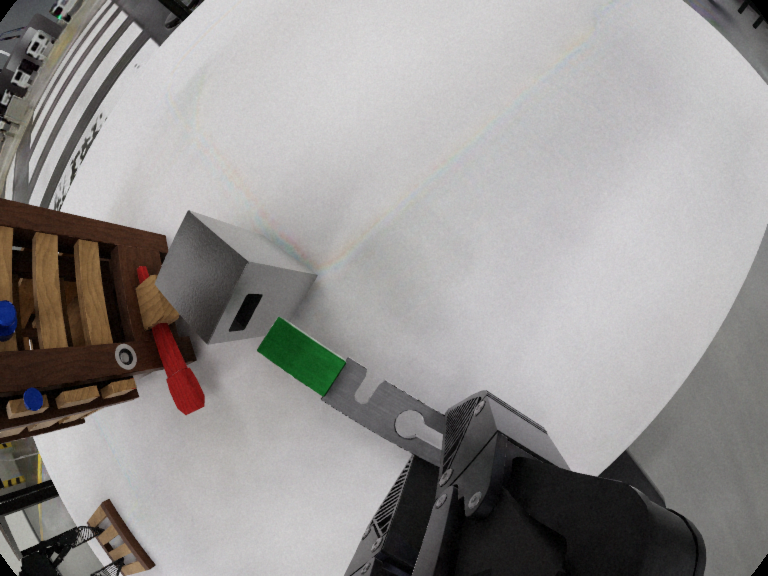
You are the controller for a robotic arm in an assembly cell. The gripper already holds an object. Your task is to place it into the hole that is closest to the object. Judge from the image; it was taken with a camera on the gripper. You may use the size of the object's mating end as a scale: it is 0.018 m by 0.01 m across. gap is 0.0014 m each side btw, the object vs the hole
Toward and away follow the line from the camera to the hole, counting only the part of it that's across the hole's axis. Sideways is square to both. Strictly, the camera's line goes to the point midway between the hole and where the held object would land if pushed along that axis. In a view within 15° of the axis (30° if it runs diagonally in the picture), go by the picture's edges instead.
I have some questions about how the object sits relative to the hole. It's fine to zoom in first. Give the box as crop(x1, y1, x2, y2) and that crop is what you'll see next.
crop(160, 220, 400, 460)
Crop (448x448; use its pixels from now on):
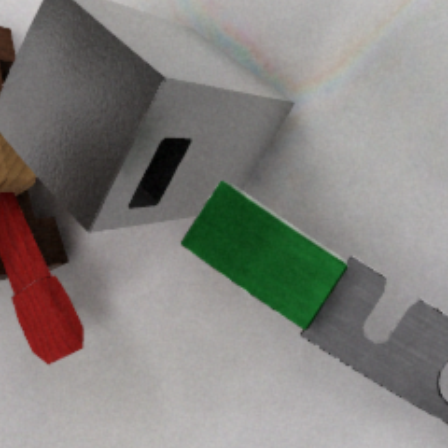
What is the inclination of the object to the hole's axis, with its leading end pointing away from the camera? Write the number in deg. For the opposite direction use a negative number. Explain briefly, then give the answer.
If it were straight, the object would be seen about 66° from end-on
It's seen about 75° from end-on
Its tail end leans 75 - 66 = 9° further from the camera, so its leading end points nearer to the camera
=> -9
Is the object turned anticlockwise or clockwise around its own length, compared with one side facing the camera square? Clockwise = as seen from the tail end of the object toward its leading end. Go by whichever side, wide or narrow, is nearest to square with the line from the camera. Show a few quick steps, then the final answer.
Across its leading end, its midline runs from (185, 243) to (225, 180)
Square to the camera, that would run from (183, 243) to (226, 181)
So it's rolled about 8° anticlockwise
=> Anticlockwise
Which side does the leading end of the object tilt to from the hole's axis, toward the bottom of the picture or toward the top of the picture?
Down
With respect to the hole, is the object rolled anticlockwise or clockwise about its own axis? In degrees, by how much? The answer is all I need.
16° clockwise
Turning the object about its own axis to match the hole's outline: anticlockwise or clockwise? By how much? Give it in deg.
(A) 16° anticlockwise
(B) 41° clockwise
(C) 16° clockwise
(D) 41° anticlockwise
A
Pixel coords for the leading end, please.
(205, 212)
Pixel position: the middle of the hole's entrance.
(160, 173)
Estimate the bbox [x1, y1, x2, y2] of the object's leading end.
[178, 178, 230, 243]
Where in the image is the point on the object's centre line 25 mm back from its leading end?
(292, 272)
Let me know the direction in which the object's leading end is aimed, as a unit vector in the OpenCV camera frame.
[-0.84, -0.54, 0.04]
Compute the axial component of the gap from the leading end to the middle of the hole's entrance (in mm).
16.2
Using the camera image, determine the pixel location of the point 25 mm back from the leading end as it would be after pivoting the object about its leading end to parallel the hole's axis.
(285, 278)
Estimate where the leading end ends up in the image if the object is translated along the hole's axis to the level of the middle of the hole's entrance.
(159, 172)
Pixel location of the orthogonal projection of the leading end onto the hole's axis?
(205, 213)
